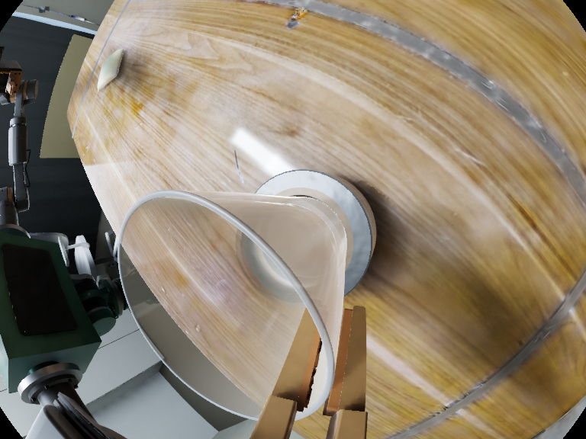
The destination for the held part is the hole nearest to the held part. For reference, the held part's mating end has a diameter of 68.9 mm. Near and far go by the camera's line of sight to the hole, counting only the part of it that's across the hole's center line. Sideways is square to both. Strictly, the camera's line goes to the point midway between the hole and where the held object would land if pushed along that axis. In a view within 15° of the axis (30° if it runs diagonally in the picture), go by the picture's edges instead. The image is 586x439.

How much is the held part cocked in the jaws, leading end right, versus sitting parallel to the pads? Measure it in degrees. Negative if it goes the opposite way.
9
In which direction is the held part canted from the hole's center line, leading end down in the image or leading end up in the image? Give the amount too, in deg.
up, 6 deg
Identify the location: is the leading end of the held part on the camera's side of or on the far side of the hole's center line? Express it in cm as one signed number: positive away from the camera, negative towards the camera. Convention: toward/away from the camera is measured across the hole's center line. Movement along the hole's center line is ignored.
-1.1
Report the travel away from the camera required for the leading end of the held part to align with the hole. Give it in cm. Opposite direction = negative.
1.1
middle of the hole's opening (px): (300, 241)
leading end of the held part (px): (304, 239)
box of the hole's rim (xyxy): [260, 194, 346, 284]
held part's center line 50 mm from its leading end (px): (270, 269)
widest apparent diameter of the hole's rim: 92 px
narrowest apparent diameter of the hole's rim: 84 px
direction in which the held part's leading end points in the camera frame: [0.38, -0.22, 0.90]
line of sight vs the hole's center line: 25 deg
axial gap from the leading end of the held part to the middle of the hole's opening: 1.6 cm
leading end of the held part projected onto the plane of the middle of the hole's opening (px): (311, 235)
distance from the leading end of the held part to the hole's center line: 1.1 cm
